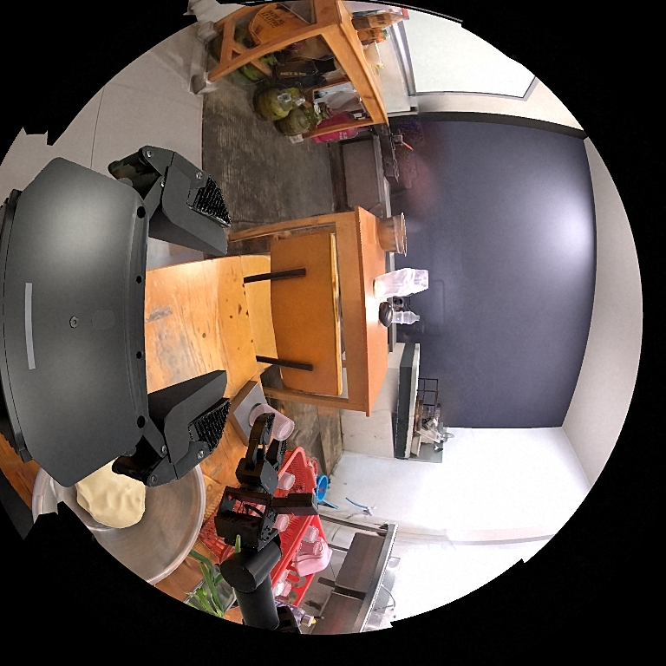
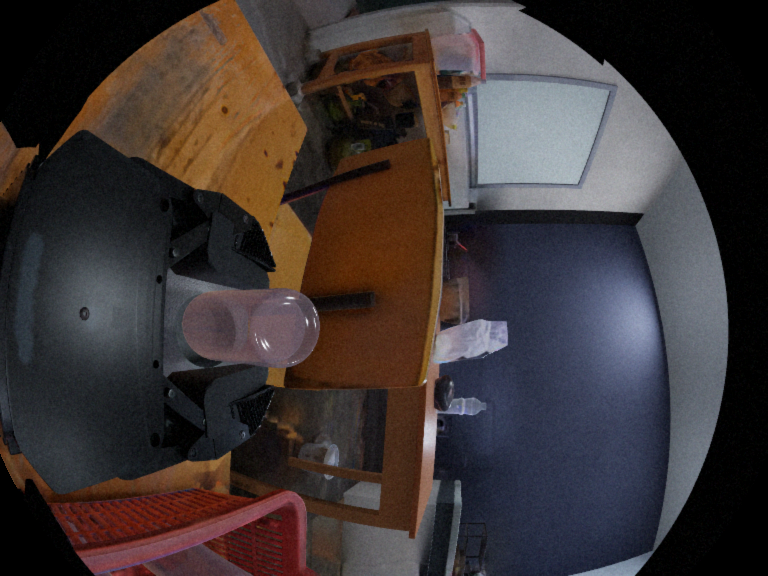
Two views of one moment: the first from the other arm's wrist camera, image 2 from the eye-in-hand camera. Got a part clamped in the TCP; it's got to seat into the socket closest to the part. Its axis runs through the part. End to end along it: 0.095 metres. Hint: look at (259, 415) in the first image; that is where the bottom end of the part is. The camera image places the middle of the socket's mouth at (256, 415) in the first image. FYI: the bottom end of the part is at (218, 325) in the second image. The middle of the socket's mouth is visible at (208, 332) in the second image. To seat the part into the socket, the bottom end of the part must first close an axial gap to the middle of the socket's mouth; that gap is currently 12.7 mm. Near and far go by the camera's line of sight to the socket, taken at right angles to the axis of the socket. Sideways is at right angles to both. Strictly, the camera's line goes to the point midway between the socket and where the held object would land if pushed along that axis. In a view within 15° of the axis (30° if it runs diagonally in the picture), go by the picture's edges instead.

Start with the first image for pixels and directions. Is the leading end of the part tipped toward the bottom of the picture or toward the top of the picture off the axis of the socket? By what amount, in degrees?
Up, 14°
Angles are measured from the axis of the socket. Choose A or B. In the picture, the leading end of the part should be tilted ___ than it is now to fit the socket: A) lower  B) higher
A
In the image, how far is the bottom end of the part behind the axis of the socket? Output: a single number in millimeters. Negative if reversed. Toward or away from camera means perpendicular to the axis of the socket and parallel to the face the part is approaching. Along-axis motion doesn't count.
-5.3
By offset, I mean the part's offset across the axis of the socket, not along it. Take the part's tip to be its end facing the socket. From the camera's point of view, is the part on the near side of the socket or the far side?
The near side.
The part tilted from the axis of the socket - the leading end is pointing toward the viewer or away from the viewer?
Away
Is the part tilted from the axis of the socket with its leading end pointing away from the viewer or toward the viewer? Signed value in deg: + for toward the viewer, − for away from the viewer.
-10
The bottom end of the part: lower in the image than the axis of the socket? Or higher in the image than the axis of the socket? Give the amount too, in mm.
Higher, 3.5 mm
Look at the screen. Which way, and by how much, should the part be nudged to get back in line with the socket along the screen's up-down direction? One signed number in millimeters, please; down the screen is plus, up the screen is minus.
+3.5 mm
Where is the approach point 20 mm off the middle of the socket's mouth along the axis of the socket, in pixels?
(262, 417)
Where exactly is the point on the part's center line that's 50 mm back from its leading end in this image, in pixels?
(273, 423)
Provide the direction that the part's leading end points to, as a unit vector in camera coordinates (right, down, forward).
[-0.80, -0.19, 0.56]
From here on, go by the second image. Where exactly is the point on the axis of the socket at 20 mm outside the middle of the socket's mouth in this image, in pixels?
(224, 333)
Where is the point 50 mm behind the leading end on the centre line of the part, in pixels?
(249, 327)
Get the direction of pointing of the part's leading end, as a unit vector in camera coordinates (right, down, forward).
[-0.86, 0.07, 0.51]
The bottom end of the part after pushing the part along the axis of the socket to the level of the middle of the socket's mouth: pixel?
(208, 324)
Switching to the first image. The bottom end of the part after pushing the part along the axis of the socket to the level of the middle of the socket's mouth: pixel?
(255, 414)
